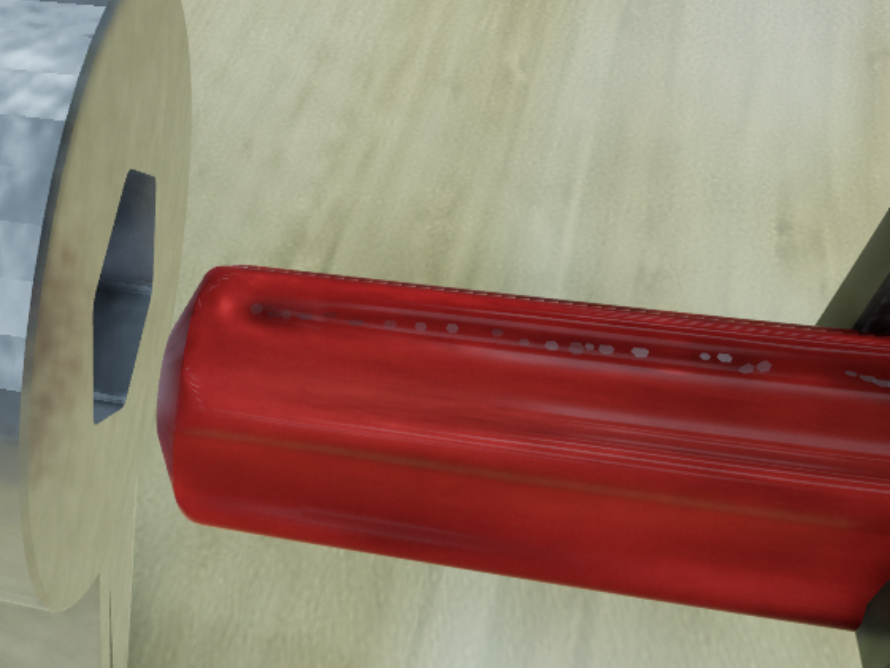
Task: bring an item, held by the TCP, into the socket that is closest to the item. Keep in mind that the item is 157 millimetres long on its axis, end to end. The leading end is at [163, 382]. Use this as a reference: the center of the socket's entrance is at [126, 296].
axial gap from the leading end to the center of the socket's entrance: 7 mm
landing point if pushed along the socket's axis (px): [101, 372]
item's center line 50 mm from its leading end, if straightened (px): [688, 469]
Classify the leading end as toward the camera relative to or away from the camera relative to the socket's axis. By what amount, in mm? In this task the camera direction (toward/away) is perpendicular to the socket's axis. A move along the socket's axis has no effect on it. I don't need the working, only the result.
toward, 6 mm
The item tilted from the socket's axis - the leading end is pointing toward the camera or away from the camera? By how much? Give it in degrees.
away, 0.3°
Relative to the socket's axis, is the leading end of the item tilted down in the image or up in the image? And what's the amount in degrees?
down, 1.7°
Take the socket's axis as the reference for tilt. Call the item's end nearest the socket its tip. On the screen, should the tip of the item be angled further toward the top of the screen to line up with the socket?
Yes
